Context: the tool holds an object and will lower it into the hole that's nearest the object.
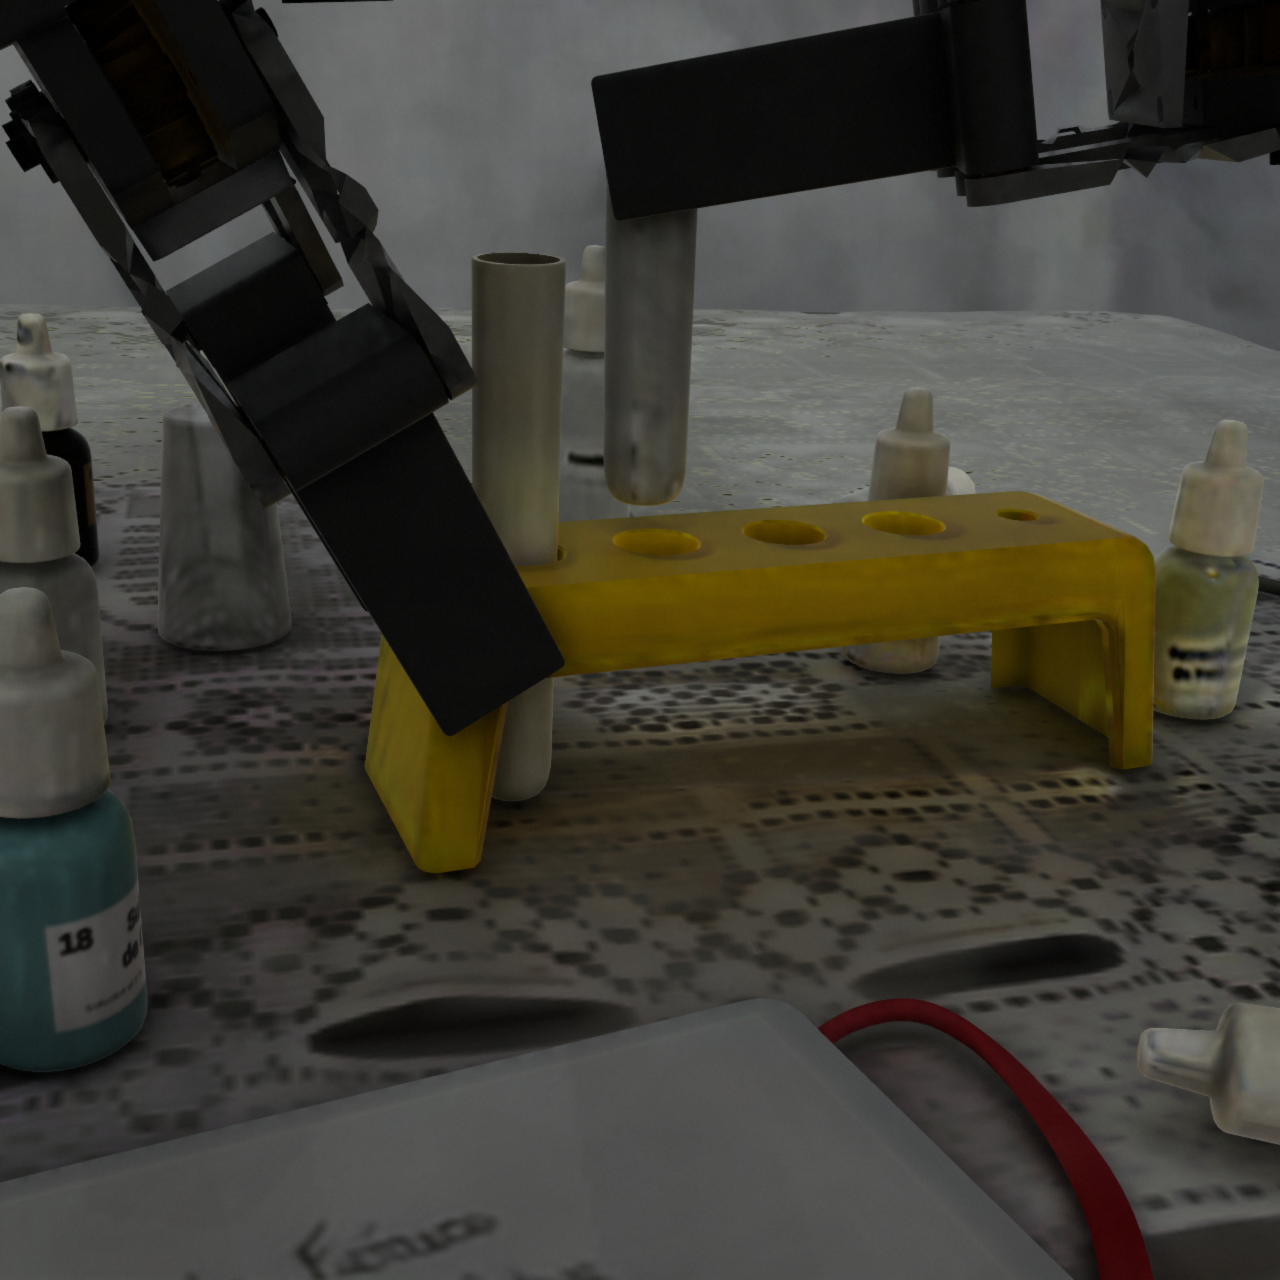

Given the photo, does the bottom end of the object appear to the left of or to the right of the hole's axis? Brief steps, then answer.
Leading end at (644, 499), hole at (656, 541)
Gap along the axis ≈ 6.3 mm
Pushed straight in, it lands at (642, 531)
Its miss has a component of 14.6 px left
Scale that way ≈ 5.21 px/mm
Offset = 14.6 / 5.21 = 2.8 mm
Final answer: Left

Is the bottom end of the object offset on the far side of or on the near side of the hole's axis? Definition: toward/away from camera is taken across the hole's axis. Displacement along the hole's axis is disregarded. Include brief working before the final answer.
Leading end at (644, 499), hole at (656, 541)
Gap along the axis ≈ 6.3 mm
Pushed straight in, it lands at (642, 531)
Its miss has a component of 9.7 px to the far side
Scale that way ≈ 1.51 px/mm
Offset = 9.7 / 1.51 = 6.4 mm
Final answer: Far side

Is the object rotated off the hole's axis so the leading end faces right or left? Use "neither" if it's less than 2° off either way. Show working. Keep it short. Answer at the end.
Leading end at (644, 499)
50 mm back along its center line: (650, 232)
If it were straight, that would be at (657, 232)
The difference has a component of 6.7 px left
At about 5.52 px/mm, that's 6.7 / 5.52 = 1.2 mm
Its back end leans asin(1.2 / 50) = 1° that way, so its leading end points right
Final answer: neither

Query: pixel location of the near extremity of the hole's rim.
(656, 554)

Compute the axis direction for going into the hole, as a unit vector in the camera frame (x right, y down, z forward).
[-0.05, 0.93, 0.35]

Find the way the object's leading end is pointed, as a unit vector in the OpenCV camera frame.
[-0.02, 0.94, 0.35]

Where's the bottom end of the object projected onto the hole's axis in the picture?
(658, 509)

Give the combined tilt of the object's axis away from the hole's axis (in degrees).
1
